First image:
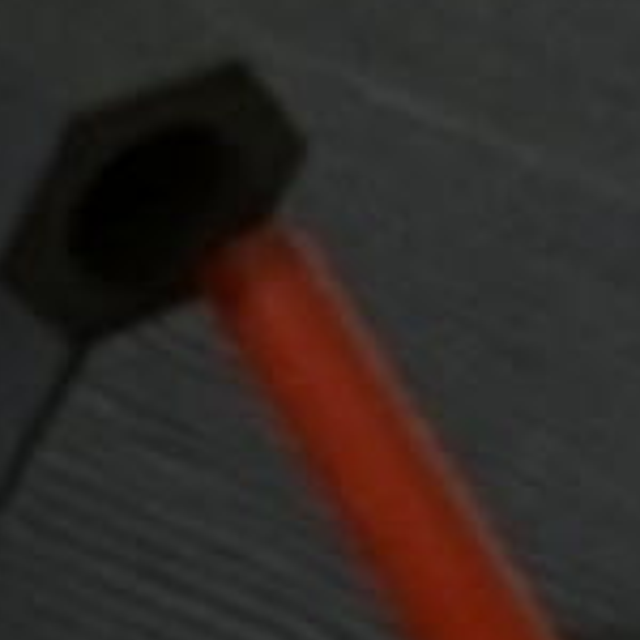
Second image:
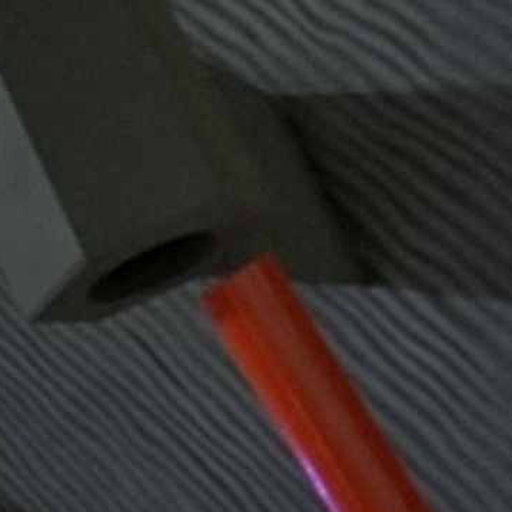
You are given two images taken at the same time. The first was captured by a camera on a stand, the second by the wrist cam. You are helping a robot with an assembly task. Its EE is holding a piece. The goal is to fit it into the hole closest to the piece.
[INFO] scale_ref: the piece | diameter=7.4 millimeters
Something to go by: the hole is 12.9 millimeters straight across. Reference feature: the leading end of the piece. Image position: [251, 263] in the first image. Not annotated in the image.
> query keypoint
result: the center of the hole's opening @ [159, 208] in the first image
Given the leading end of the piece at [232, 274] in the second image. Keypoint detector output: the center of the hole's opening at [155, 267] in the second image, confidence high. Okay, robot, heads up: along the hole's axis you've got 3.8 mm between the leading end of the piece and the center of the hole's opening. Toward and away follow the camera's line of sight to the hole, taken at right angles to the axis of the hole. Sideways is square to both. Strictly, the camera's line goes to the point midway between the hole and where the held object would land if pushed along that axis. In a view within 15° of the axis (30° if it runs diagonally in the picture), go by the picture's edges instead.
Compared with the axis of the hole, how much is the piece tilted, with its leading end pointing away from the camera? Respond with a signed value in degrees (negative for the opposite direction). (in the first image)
-8
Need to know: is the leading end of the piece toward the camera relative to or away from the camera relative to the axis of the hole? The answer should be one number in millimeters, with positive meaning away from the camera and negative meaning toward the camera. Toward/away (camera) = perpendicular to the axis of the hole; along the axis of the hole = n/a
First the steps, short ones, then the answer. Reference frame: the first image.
The first image: leading end at [251, 263], hole at [159, 208]
The second image: leading end at [232, 274], hole at [155, 267]
Let g be the gap along the axis, d the offset away from the first image's camera, and s the offset downward in the first image
s ≈ -1.6 mm
In the first image it looks 6.4 mm out along the axis: 0.79 g + 0.61 d = 6.4
In the second image it looks 5.7 mm across the axis (right is positive): 1.0 d - 0.09 s = 5.7
Solving: g = 3.8 mm, d = 5.6 mm
Answer: 5.6
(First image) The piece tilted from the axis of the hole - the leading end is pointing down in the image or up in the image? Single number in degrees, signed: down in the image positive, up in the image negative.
-13
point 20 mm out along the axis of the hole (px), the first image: [359, 404]
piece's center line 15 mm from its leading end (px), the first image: [365, 447]
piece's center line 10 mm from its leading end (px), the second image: [295, 374]
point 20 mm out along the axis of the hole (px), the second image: [257, 479]
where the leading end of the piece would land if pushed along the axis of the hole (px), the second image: [213, 236]
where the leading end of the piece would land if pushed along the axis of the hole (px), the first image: [216, 229]
